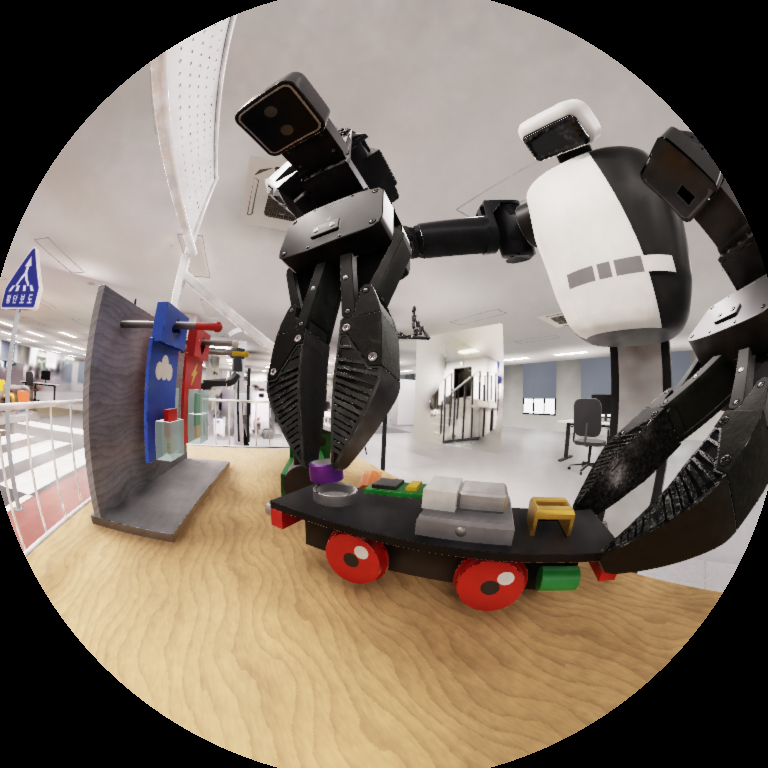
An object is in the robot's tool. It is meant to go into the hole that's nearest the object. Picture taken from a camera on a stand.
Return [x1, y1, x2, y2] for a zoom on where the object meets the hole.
[280, 420, 380, 520]
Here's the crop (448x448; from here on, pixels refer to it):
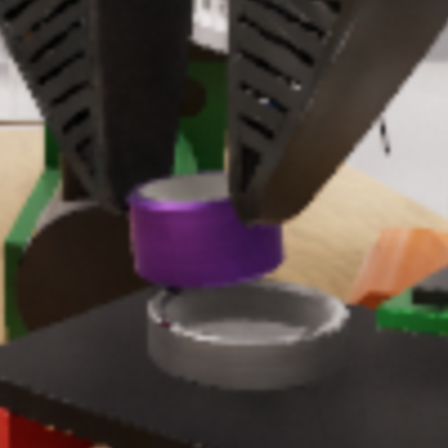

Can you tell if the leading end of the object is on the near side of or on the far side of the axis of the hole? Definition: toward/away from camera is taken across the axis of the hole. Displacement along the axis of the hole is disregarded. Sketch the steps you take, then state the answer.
Lower end at [210, 267], hole at [248, 307]
Gap along the axis ≈ 3.1 mm
Pushed straight in, it lands at [210, 291]
Its miss has a component of 14.7 px to the far side
Scale that way ≈ 2.7 px/mm
Offset = 14.7 / 2.7 = 5.4 mm
So: Far side

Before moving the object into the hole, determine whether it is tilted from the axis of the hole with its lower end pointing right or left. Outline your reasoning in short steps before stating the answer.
Lower end at [210, 267]
10 mm back along its center line: [201, 186]
If it were straight, that would be at [211, 186]
The difference has a component of 9.8 px left
At about 8.47 px/mm, that's 9.8 / 8.47 = 1.2 mm
Its upper end leans asin(1.2 / 10) = 7° that way, so its lower end points right
So: Right

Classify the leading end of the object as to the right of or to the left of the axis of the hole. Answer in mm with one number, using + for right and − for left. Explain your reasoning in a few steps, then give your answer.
Lower end at [210, 267], hole at [248, 307]
Gap along the axis ≈ 3.1 mm
Pushed straight in, it lands at [210, 291]
Its miss has a component of 37.6 px left
Scale that way ≈ 8.51 px/mm
Offset = 37.6 / 8.51 = 4.4 mm
So: -4.4
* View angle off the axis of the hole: 71°
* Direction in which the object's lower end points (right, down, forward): [0.08, 1.00, -0.05]
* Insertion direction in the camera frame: [-0.04, 1.00, -0.05]
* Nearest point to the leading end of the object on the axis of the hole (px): [248, 282]
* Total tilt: 7°
